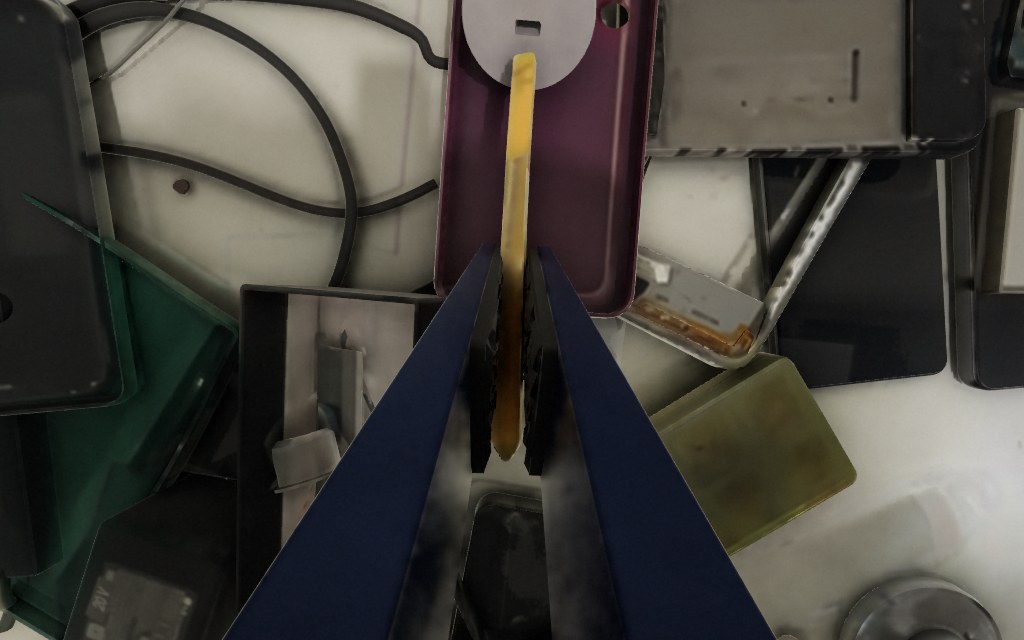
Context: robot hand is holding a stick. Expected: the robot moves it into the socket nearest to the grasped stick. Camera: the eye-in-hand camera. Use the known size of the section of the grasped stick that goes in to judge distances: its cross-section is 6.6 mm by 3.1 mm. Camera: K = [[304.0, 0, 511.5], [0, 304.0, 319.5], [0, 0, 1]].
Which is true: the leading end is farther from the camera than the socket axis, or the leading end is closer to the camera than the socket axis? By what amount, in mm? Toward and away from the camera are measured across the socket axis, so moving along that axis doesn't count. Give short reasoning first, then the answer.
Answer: Leading end at [524, 57], socket at [527, 28]
Gap along the axis ≈ 4.7 mm
Pushed straight in, it lands at [525, 44]
Its miss has a component of 16.5 px farther from the camera
Scale that way ≈ 3.9 px/mm
Offset = 16.5 / 3.9 = 4.2 mm
Answer: Farther, 4.2 mm
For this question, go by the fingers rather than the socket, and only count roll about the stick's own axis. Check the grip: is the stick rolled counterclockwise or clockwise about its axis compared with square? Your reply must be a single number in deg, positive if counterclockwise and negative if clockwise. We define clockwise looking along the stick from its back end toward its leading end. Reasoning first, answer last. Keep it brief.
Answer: Across its leading end, its midline runs from [514, 59] to [535, 54]
Square in the fingers, that would run from [513, 56] to [535, 57]
So it's rolled about 17° counterclockwise
Answer: 17
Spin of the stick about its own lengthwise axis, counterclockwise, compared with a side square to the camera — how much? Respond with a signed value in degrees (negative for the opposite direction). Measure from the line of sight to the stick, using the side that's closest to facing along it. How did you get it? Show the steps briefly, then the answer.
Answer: Across its leading end, its midline runs from [514, 59] to [535, 54]
Square to the camera, that would run from [513, 56] to [535, 57]
So it's rolled about 17° counterclockwise
Answer: 17
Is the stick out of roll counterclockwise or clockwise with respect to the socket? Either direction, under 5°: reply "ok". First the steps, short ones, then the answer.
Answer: Across its leading end, its midline runs from [514, 59] to [535, 54]
Matched to the socket, that would run from [513, 56] to [535, 57]
So it's rolled about 17° counterclockwise
Answer: Counterclockwise
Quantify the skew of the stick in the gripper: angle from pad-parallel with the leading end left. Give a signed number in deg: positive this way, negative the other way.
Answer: 0
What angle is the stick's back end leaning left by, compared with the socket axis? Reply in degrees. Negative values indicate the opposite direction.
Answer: -1
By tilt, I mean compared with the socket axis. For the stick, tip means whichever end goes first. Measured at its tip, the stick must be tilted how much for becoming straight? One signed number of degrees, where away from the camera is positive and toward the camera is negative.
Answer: +2°
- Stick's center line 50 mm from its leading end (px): [516, 211]
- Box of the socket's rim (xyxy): [514, 19, 541, 36]
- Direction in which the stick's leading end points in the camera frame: [0.05, -0.98, 0.20]
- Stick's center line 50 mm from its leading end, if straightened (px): [513, 208]
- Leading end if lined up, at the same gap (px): [526, 41]
